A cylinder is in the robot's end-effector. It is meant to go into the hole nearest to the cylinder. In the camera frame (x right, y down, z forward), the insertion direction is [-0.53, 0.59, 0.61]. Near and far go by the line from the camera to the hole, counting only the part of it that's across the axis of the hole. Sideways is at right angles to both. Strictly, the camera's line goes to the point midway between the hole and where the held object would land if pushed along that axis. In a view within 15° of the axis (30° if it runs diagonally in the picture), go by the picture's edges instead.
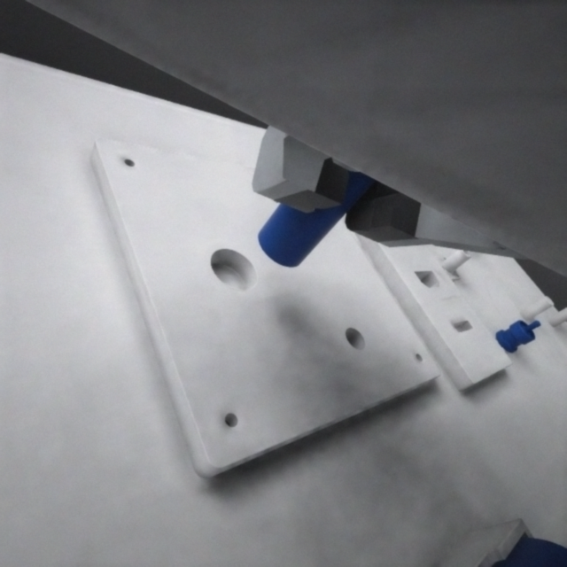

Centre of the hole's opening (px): (235,268)
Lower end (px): (279,247)
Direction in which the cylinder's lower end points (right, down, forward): [-0.53, 0.59, 0.61]
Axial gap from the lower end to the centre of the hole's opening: 16.9 mm
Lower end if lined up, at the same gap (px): (261,234)
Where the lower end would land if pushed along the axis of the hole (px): (252,281)
